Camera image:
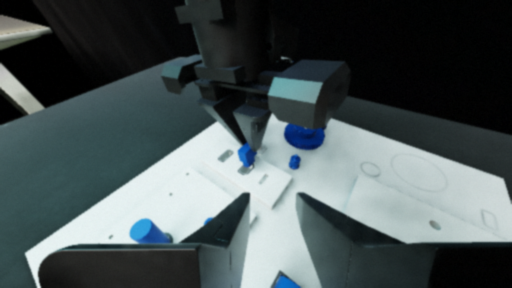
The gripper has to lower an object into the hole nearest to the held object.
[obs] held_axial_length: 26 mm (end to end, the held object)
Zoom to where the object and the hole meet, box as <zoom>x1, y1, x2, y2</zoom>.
<zoom>210, 130, 310, 230</zoom>
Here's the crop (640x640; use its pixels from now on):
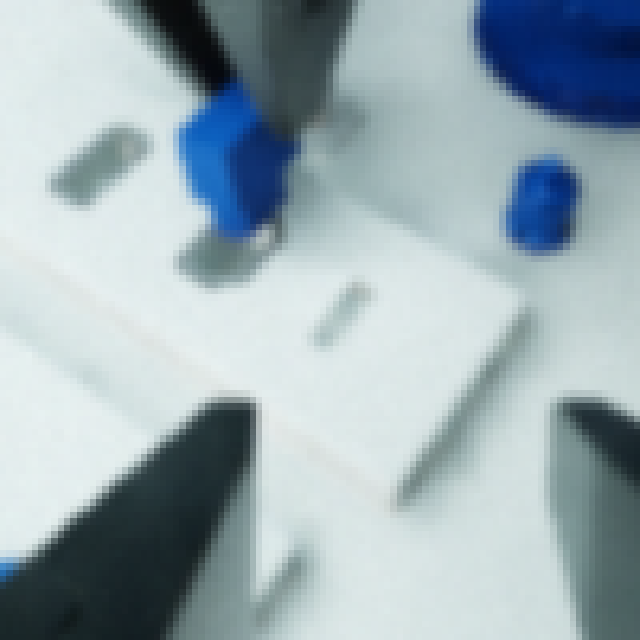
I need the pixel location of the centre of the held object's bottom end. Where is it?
(255, 212)
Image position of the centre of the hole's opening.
(235, 243)
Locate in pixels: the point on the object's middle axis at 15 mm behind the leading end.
(242, 156)
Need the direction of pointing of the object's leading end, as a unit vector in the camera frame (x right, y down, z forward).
[0.14, 0.80, 0.58]
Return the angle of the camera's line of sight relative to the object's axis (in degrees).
48.7
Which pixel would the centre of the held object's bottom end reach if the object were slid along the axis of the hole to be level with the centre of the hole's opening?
(256, 226)
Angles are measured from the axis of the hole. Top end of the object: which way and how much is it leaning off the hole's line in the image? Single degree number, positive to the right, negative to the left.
-7.2°
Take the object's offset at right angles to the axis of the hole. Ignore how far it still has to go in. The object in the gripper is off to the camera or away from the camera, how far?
Away from the camera, 4 mm.
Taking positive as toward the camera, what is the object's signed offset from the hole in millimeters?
-4 mm
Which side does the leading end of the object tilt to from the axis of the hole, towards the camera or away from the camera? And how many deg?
8.8° towards
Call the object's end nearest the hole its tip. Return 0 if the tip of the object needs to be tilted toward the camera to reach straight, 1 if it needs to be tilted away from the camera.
1
